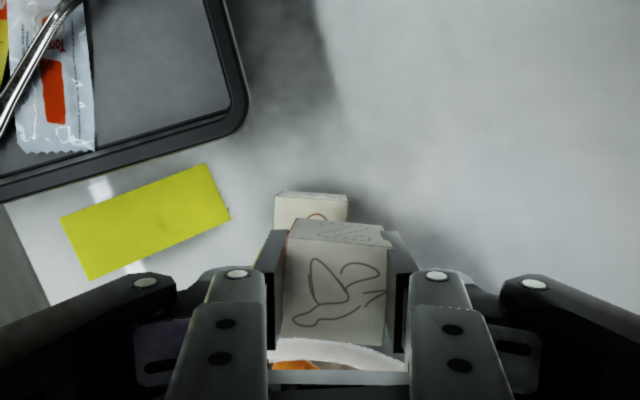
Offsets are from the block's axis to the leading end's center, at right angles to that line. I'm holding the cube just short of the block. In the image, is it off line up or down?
down
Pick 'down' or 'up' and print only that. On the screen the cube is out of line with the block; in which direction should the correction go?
up
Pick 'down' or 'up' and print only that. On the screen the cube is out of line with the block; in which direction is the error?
down
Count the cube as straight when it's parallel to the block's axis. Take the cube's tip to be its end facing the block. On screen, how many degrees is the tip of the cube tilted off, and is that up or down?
3°, up
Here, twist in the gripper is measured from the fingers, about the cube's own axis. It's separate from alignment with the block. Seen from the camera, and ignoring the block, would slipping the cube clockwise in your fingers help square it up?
No
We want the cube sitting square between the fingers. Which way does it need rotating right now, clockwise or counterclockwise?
It needs rotating counterclockwise, by 5°.
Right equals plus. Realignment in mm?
-10.9 mm
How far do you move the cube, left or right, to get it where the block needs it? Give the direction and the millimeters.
10.9 mm left
